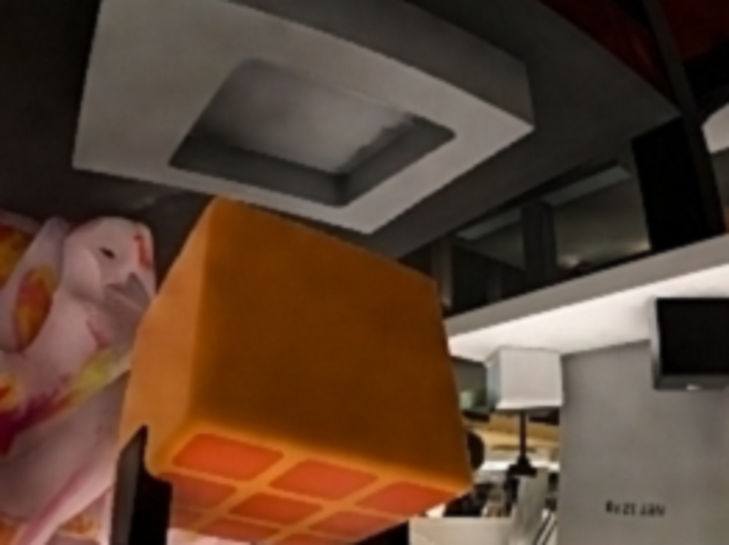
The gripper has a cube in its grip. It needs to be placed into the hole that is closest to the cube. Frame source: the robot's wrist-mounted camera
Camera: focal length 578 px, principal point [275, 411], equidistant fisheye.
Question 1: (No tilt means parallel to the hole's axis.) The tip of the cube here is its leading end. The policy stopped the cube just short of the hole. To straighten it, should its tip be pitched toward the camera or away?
Its tip should be pitched toward the camera.

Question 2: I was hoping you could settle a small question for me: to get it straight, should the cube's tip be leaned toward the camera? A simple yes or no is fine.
Yes

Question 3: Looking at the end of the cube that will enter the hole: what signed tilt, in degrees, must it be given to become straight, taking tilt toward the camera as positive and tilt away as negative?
23°

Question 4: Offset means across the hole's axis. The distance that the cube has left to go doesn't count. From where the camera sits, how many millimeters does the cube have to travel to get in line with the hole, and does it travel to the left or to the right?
3.8 mm, to the right

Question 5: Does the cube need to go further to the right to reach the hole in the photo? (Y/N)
Y

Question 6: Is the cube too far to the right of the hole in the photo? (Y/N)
N

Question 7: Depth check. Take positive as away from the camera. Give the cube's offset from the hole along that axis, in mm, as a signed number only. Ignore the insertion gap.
+5.5

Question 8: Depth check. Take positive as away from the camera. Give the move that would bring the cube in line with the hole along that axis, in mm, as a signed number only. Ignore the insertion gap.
-5.5

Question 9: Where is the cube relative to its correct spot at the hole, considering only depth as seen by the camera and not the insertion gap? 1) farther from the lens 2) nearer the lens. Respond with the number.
1
